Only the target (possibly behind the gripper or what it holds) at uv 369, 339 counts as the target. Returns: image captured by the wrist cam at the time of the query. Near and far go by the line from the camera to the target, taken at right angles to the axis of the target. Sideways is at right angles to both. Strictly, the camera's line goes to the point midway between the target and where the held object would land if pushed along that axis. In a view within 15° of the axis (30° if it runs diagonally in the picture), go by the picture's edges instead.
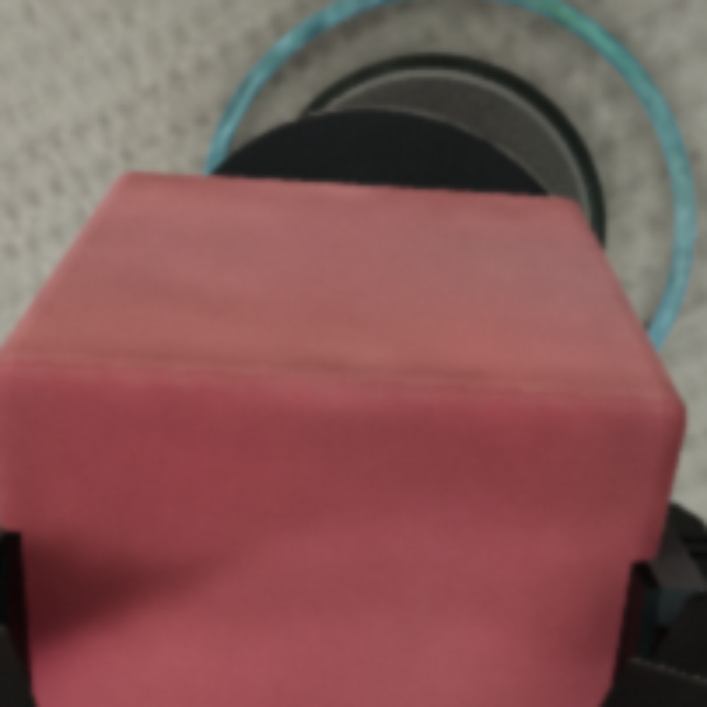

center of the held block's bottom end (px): (331, 386)

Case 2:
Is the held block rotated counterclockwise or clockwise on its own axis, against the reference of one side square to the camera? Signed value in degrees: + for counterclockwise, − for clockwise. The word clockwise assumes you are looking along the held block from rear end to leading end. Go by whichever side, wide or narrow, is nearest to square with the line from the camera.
-1

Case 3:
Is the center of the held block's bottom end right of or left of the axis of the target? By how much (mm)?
left, 1.7 mm
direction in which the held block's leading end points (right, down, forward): [0.01, -0.39, 0.92]
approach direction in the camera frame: [0.18, -0.28, 0.94]

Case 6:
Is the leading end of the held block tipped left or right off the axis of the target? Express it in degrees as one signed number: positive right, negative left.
-12

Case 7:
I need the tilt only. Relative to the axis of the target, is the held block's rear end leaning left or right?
right

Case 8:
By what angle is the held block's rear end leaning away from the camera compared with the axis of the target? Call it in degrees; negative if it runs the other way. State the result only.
1
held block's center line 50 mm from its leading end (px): (319, 568)
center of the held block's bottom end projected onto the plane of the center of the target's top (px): (363, 333)
